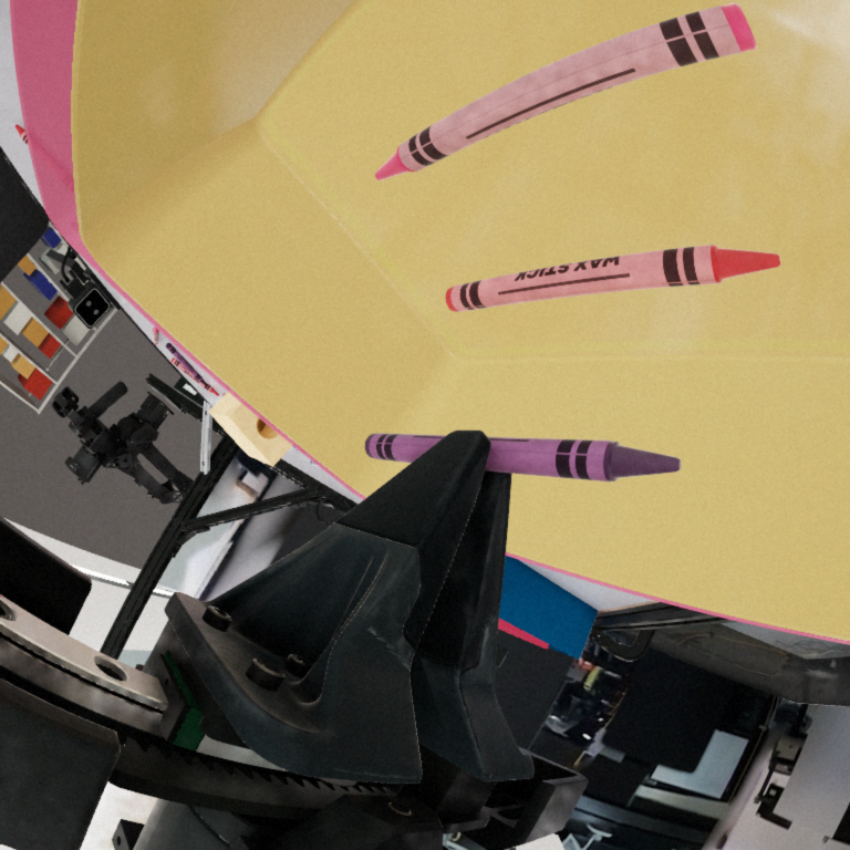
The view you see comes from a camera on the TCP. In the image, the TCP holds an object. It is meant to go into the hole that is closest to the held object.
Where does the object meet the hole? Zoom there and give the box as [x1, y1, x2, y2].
[220, 290, 470, 540]
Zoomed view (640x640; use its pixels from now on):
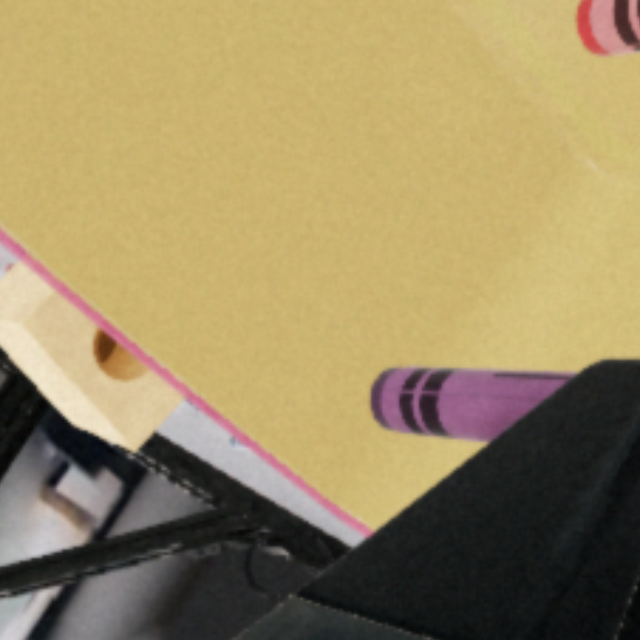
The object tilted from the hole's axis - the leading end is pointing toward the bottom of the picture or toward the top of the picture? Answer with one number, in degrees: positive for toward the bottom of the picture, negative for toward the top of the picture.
+5
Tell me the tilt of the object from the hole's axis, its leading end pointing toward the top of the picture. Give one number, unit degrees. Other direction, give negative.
-5
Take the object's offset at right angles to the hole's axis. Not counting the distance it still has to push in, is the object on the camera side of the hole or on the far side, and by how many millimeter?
On the far side, 2.0 mm.
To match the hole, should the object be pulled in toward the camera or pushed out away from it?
Pulled in
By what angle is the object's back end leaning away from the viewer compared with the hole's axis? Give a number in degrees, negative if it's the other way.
0
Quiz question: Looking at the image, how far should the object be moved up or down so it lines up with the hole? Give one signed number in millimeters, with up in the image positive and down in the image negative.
-0.8 mm
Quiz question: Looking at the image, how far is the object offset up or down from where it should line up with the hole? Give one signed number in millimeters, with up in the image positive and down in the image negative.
+0.8 mm
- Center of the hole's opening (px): (126, 345)
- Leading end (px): (393, 399)
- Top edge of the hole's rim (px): (134, 309)
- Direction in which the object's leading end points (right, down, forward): [-0.68, -0.01, 0.73]
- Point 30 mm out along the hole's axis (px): (193, 360)
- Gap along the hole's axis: 84.4 mm
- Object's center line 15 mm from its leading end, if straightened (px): (469, 414)
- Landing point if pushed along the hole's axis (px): (137, 343)
